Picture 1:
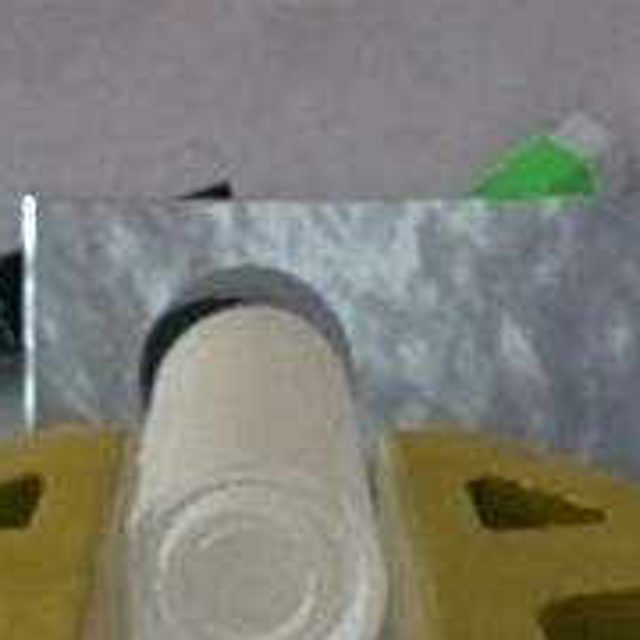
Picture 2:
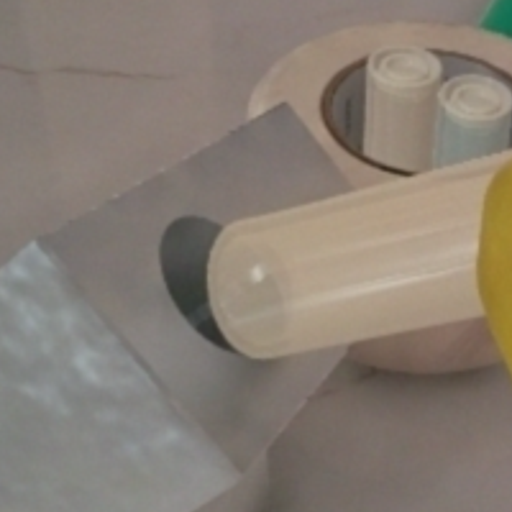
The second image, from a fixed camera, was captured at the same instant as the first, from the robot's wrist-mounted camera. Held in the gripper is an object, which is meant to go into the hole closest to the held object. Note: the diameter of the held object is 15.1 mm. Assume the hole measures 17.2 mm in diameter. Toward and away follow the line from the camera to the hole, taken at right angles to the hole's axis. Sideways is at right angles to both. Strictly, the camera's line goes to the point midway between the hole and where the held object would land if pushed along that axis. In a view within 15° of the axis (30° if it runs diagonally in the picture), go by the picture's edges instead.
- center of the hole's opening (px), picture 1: (248, 373)
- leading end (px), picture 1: (252, 401)
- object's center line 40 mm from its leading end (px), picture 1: (249, 586)
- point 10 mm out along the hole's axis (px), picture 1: (265, 364)
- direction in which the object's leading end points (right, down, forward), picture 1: [-0.04, 0.03, 1.00]
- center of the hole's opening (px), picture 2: (224, 285)
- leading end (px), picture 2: (255, 290)
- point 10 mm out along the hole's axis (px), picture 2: (289, 238)
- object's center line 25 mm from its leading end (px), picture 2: (455, 243)
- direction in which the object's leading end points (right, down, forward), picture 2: [-0.88, 0.20, 0.43]
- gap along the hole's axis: 2.8 mm
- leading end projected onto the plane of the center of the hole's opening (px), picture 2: (238, 302)
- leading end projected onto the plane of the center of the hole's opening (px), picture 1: (248, 402)
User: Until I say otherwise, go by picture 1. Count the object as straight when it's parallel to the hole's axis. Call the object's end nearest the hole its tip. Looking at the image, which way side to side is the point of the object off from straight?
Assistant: Right
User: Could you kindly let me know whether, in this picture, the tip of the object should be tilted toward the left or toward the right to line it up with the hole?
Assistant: The tip should be tilted toward the left.
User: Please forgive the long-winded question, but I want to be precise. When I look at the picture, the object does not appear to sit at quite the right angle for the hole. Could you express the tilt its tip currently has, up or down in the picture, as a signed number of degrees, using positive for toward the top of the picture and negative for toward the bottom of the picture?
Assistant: +18°
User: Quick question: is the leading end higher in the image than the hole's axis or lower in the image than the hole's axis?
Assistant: lower
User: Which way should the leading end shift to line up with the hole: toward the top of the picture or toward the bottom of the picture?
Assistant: up
